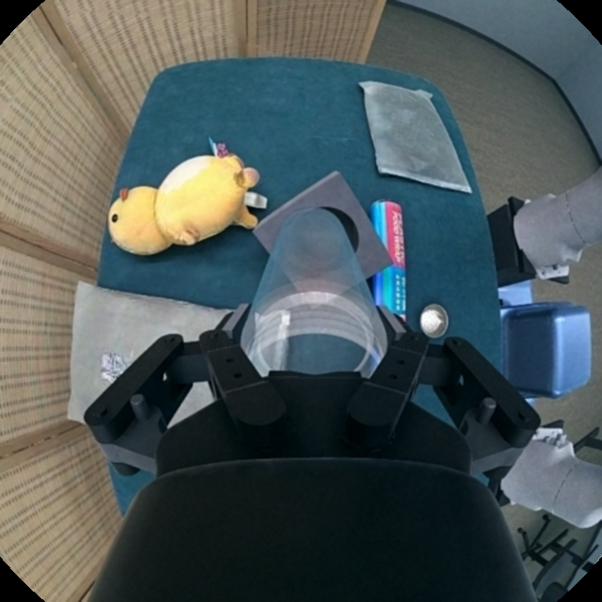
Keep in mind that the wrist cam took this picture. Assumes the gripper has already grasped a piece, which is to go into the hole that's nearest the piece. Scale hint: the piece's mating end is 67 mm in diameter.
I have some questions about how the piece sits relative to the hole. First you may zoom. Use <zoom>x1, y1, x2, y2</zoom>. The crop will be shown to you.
<zoom>190, 130, 470, 410</zoom>
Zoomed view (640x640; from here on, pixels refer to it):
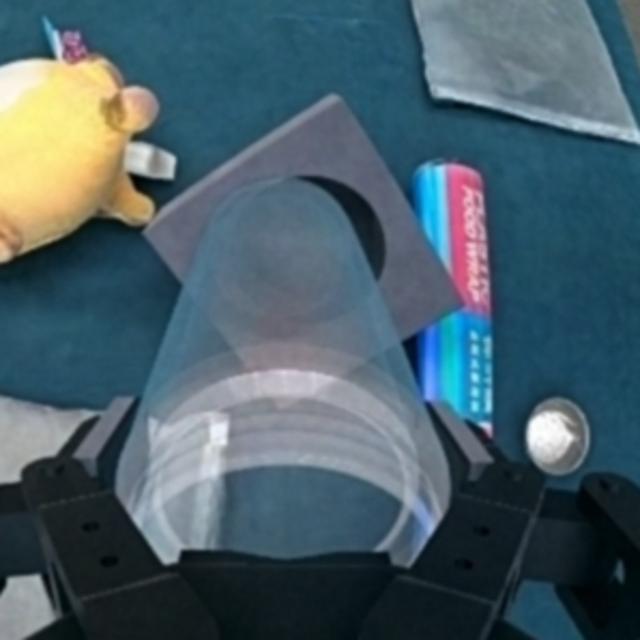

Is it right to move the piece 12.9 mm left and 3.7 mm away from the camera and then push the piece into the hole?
Not yet. That move goes the wrong way. Shift the piece 12.9 mm right and 3.7 mm away from the camera. Then guide it straight in.
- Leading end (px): (279, 248)
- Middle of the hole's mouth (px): (308, 252)
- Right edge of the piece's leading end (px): (353, 244)
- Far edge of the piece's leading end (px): (283, 316)
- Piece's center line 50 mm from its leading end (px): (280, 289)
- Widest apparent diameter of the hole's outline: 155 px
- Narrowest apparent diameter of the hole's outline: 147 px
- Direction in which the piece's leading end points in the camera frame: [0.03, -0.51, 0.86]
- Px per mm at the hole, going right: 2.2

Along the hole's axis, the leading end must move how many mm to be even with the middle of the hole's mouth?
Can't tell exactly at this size: probably 0 to 7 mm. A closer look would settle it.
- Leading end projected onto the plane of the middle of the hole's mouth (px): (279, 246)
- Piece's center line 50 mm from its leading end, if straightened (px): (278, 287)
